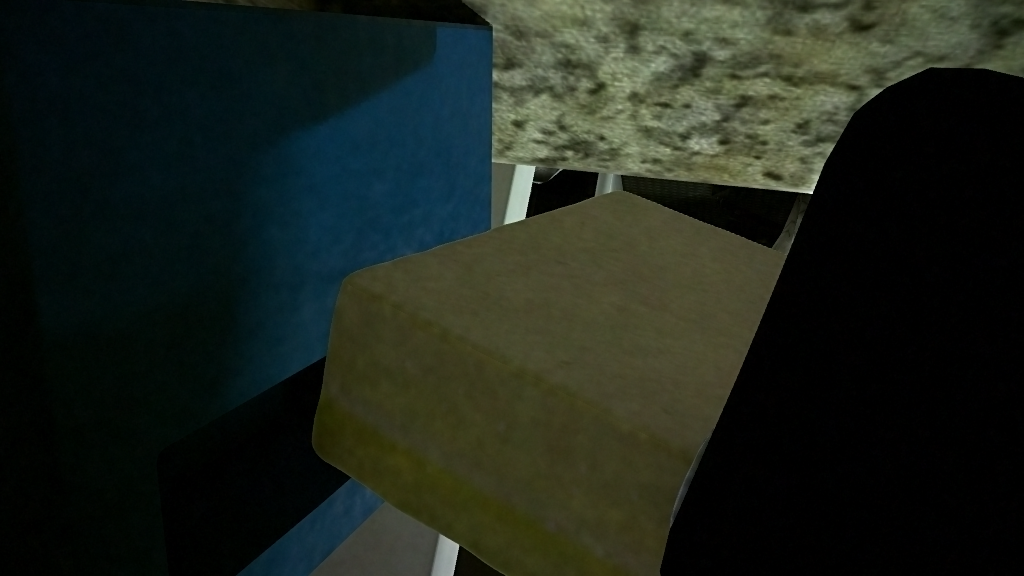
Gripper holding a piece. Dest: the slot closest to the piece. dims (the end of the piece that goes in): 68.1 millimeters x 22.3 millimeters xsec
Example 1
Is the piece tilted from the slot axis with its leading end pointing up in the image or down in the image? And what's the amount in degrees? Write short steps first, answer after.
Leading end at (488, 291)
30 mm back along its center line: (691, 392)
If it were straight, that would be at (715, 318)
The difference has a component of 76.8 px down in the image
At about 8.23 px/mm, that's 76.8 / 8.23 = 9.3 mm
Its tail end leans asin(9.3 / 30) = 18° that way, so its leading end points up in the image
=> 18° up
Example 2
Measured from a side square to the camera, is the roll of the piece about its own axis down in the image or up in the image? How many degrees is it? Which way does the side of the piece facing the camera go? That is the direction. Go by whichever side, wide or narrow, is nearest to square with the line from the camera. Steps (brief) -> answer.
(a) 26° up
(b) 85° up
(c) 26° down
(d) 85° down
Across its leading end, its midline runs from (470, 360) to (507, 217)
Square to the camera, that would run from (452, 364) to (524, 219)
So it's rolled about 26° down in the image
=> c
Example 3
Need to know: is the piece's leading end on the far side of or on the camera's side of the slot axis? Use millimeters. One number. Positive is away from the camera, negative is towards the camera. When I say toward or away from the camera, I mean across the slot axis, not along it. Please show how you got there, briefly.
Leading end at (488, 291), slot at (326, 429)
Gap along the axis ≈ 28.2 mm
Pushed straight in, it lands at (309, 270)
Its miss has a component of 45.0 px towards the camera
Scale that way ≈ 3.58 px/mm
Offset = 45.0 / 3.58 = 12.6 mm
=> -12.6
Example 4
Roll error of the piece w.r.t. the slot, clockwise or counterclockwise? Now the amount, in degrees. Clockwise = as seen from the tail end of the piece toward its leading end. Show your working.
Across its leading end, its midline runs from (470, 360) to (507, 217)
Matched to the slot, that would run from (469, 361) to (508, 217)
So it's rolled about 1° counterclockwise
=> 1° counterclockwise
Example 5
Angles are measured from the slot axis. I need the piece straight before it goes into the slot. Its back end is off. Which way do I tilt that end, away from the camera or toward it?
Away from the camera.
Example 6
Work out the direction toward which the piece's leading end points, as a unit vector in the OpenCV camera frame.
[-0.83, -0.40, 0.40]
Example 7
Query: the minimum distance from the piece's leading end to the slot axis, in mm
26.3
